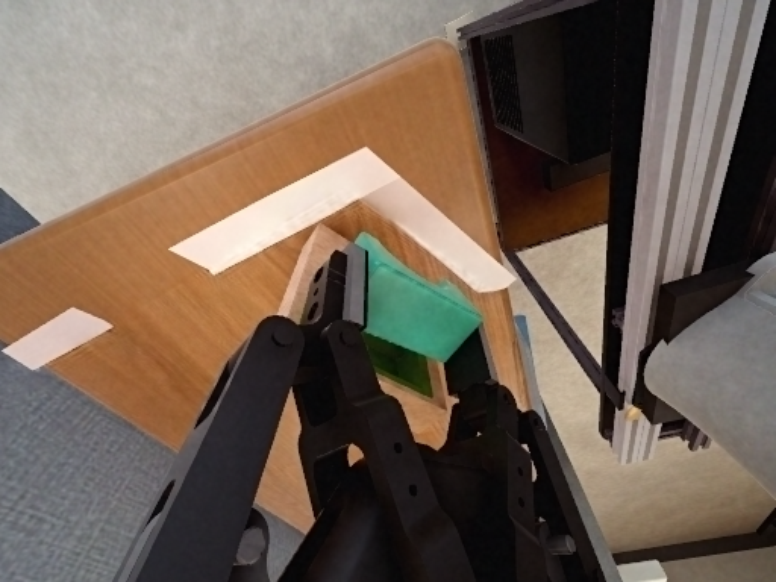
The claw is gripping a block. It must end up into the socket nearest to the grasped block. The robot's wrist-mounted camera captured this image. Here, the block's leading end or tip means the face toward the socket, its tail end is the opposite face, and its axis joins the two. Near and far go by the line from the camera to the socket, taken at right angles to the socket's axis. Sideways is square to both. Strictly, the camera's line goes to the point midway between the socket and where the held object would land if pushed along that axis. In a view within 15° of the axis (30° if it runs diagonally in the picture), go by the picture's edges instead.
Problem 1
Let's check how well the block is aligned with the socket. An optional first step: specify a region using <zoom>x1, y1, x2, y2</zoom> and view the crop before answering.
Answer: <zoom>200, 170, 470, 440</zoom>
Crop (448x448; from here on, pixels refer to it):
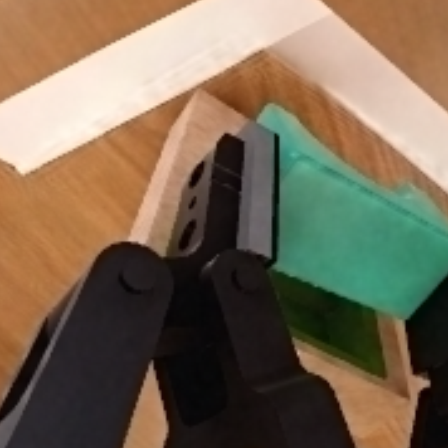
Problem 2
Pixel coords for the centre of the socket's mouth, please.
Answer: [285, 283]
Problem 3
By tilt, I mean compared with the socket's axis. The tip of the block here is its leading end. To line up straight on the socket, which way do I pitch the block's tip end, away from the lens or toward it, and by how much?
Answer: Away from the lens, 8°
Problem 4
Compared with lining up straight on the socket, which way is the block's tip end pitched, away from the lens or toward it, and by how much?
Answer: Toward the lens, 8°
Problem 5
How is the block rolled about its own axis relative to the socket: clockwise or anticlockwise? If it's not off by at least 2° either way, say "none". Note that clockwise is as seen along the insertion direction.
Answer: anticlockwise
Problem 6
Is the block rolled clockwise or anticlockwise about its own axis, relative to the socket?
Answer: anticlockwise
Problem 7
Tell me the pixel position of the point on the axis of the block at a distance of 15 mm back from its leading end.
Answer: [341, 216]
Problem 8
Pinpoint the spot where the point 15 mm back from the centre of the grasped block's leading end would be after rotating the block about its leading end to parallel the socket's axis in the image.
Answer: [344, 222]
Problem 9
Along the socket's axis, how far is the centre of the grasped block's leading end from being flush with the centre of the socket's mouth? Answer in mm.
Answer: 15 mm
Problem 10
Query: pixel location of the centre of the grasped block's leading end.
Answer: [309, 257]
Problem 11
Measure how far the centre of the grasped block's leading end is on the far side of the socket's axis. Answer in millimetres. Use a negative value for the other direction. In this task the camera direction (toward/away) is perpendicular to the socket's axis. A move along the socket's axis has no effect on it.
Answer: -4
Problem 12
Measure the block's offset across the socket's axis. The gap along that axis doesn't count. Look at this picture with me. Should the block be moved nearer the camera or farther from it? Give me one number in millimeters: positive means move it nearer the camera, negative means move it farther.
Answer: -4 mm
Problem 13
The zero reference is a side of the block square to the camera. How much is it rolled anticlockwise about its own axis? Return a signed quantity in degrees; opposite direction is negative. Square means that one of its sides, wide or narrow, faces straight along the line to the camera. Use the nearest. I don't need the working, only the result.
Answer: 35
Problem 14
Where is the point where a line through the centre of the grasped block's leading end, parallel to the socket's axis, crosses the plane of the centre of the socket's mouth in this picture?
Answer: [278, 288]
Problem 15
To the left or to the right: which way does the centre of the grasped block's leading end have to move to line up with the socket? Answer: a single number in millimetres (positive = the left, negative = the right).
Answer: 0
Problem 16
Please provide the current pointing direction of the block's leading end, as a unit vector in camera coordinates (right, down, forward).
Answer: [-0.57, 0.76, 0.30]
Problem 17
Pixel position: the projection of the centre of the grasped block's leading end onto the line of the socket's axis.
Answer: [316, 252]
